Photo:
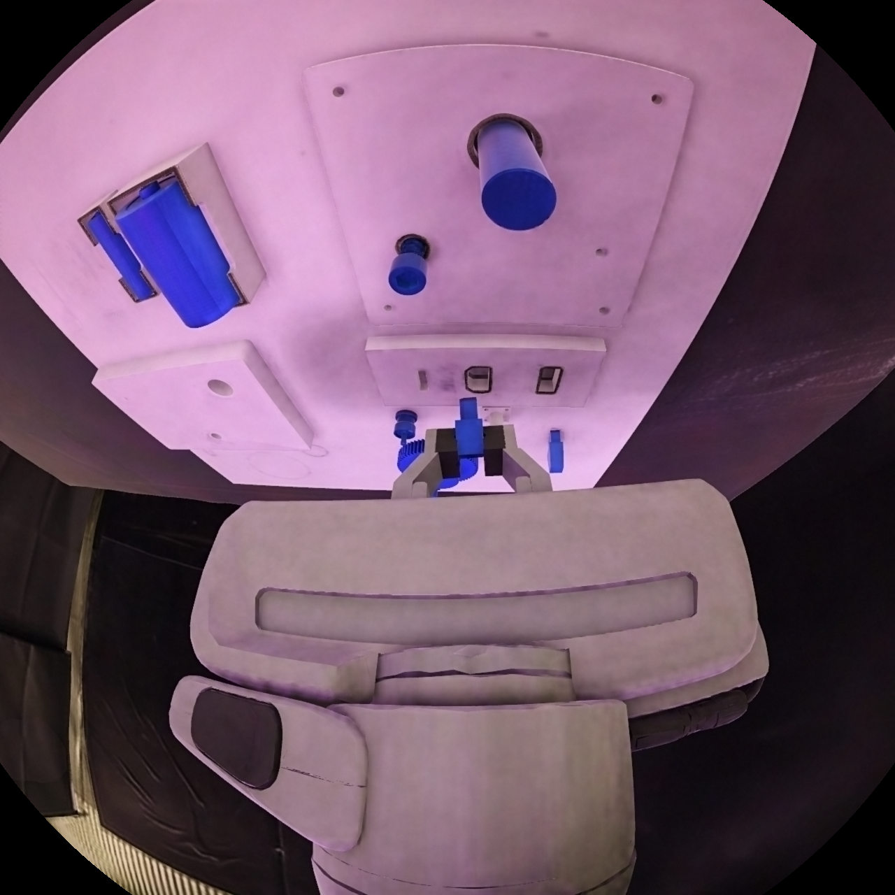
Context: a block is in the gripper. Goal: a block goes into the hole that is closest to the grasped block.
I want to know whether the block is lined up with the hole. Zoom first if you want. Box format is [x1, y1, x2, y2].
[410, 310, 580, 480]
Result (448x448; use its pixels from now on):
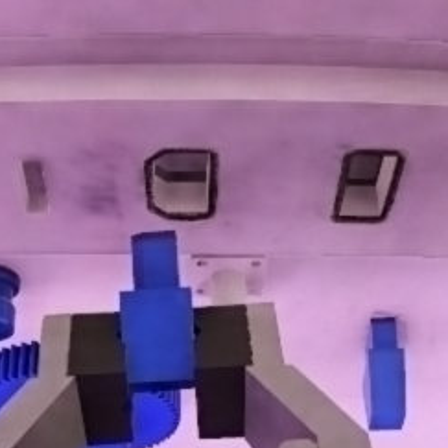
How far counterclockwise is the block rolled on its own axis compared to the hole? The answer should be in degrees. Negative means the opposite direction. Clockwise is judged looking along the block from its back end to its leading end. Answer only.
4
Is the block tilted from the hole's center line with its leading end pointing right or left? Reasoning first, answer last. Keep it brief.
Leading end at (156, 242)
20 mm back along its center line: (162, 352)
If it were straight, that would be at (154, 340)
The difference has a component of 7.2 px right
At about 5.8 px/mm, that's 7.2 / 5.8 = 1.2 mm
Its back end leans asin(1.2 / 20) = 3° that way, so its leading end points left
Final answer: left
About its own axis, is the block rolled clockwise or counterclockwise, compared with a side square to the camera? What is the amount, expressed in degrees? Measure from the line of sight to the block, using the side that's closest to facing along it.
counterclockwise, 3°
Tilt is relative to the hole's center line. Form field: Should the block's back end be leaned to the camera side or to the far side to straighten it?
The back end should be leaned 20° to the camera side.
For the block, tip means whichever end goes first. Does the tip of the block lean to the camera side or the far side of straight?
It leans to the camera side, by 20°.
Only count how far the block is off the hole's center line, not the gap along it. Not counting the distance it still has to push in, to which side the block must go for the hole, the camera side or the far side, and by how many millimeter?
To the far side, 7.0 mm.
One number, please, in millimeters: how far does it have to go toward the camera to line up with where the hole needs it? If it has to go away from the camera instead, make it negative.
-7.0 mm
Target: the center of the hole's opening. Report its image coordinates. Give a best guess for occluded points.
(181, 185)
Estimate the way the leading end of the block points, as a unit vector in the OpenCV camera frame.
[-0.04, -0.99, 0.12]
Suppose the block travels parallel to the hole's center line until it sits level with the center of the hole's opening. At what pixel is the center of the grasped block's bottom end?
(156, 163)
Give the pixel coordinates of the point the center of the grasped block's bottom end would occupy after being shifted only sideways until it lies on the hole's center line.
(181, 263)
